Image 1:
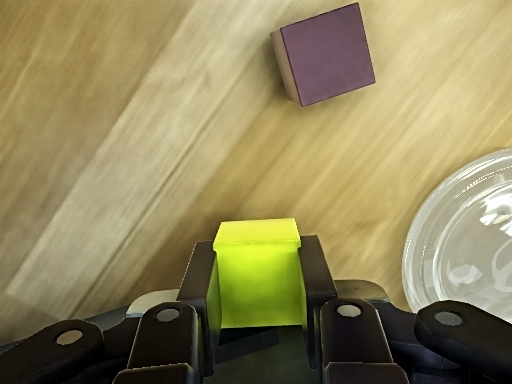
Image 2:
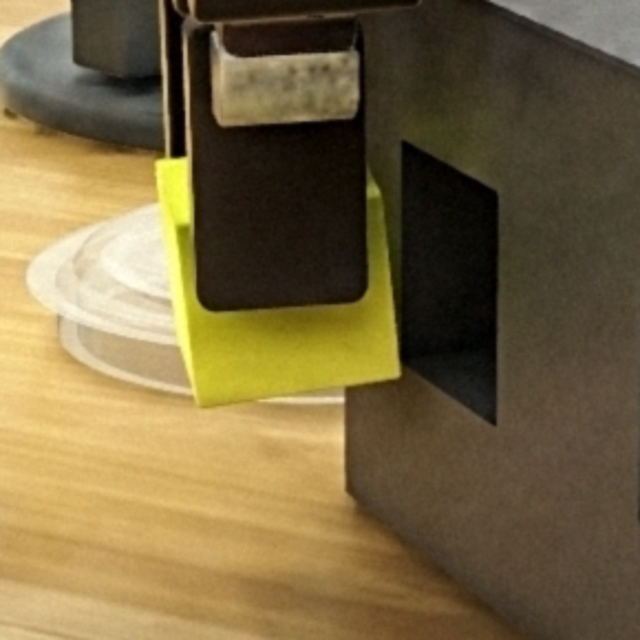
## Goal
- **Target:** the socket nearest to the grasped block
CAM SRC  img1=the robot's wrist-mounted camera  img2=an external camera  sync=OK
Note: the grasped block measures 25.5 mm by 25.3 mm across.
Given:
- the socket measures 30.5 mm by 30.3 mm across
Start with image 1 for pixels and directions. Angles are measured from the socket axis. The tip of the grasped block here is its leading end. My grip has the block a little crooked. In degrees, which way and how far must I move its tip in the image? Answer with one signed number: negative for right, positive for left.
-15.2°

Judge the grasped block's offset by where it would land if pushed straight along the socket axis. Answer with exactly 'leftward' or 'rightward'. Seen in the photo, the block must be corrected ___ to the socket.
leftward

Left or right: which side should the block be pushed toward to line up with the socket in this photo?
left

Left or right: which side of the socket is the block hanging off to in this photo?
right

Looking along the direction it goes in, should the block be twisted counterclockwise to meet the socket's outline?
Yes.

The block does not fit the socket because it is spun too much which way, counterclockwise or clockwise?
clockwise

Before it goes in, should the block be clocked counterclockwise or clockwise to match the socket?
counterclockwise

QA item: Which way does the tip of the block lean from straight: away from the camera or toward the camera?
The tip leans 4.7° toward the camera.

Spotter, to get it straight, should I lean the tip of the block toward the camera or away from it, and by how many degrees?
Away from the camera, 4.7°

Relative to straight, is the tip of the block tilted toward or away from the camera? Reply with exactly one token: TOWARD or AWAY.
TOWARD
